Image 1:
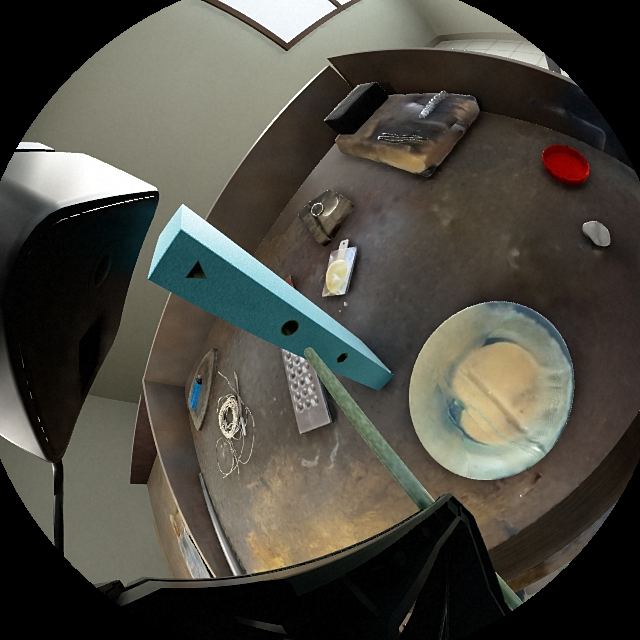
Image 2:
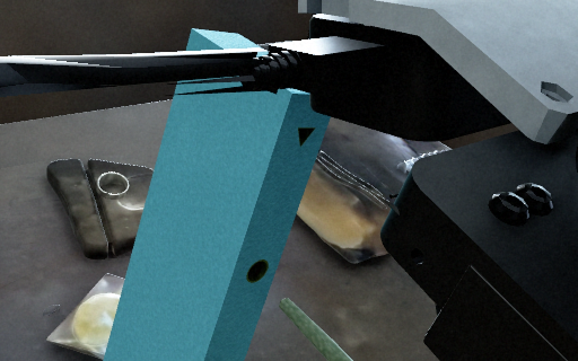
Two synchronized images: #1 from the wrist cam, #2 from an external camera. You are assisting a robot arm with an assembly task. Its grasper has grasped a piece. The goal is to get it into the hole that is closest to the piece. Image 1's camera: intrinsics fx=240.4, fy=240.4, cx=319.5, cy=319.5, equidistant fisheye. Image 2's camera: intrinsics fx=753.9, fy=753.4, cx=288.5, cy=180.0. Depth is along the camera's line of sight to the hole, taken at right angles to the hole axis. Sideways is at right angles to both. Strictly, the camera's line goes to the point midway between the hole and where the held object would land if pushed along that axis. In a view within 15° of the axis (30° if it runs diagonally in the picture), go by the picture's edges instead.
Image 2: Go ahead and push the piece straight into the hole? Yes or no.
No. Swing the piece's rear end 3° up in the image, pivoting on its leading end. Shift the piece 1.7 mm up in the image and 1.3 mm toward the camera. Then guide it straight in.
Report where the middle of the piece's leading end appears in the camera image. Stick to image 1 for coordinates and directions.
(306, 349)
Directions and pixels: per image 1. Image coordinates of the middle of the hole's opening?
(289, 328)
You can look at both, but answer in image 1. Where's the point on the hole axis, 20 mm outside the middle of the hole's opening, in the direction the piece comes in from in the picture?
(311, 358)
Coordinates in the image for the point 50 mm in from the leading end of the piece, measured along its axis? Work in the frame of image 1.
(384, 453)
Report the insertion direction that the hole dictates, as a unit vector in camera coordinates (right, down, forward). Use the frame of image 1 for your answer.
[-0.49, -0.57, 0.66]
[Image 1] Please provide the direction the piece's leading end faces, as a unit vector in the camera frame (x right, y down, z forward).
[-0.51, -0.59, 0.63]
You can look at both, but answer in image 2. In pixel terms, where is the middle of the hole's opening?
(257, 271)
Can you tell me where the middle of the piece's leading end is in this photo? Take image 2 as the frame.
(282, 301)
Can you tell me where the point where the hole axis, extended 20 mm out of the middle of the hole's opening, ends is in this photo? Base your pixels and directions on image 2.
(298, 308)
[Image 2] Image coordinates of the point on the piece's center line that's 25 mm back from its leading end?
(335, 355)
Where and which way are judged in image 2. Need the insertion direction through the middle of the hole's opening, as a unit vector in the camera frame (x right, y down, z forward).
[-0.63, -0.48, 0.61]
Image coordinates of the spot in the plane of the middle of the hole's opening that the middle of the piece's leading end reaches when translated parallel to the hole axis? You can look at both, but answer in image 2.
(255, 276)
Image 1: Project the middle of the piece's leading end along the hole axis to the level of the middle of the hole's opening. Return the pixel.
(293, 329)
